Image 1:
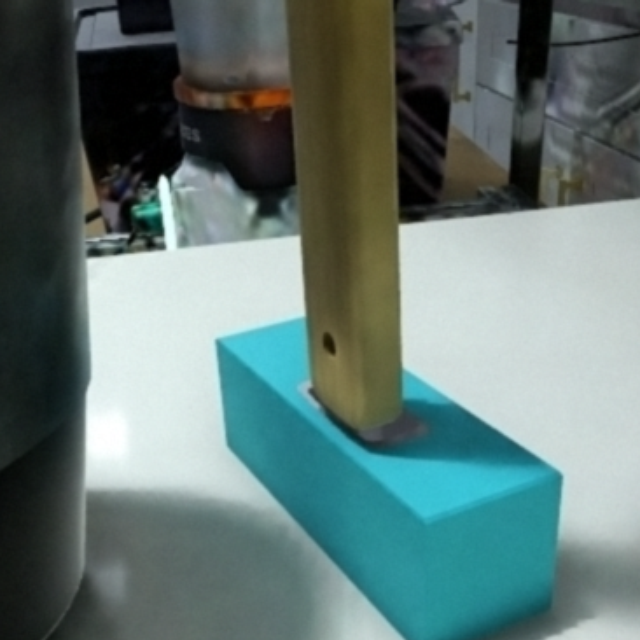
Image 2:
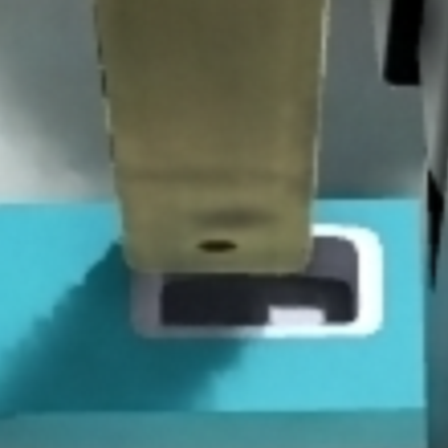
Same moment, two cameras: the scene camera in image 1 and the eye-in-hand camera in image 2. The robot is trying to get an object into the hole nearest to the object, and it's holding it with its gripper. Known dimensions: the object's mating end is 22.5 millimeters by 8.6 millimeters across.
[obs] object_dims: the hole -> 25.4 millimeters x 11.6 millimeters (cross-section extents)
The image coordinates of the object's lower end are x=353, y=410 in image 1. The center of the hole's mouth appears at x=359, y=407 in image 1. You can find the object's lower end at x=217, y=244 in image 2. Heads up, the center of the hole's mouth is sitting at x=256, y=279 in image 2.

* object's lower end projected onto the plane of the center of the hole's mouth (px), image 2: x=218, y=249
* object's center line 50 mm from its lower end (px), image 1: x=337, y=130
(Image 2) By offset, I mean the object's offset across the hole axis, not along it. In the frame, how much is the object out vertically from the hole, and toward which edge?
3.8 mm, toward the top edge
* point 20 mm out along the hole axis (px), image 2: x=255, y=238
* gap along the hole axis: 2.5 mm
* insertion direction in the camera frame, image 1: [0.07, 0.88, 0.48]
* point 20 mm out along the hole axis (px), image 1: x=356, y=308
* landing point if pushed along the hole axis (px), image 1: x=353, y=422
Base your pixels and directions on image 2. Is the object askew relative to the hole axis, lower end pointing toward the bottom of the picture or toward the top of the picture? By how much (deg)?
down, 1°
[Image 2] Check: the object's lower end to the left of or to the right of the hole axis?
left
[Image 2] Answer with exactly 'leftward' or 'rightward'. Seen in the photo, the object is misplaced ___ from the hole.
leftward
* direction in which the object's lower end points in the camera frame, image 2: [0.00, 0.38, 0.93]
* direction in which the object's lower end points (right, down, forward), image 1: [0.09, 0.88, 0.47]
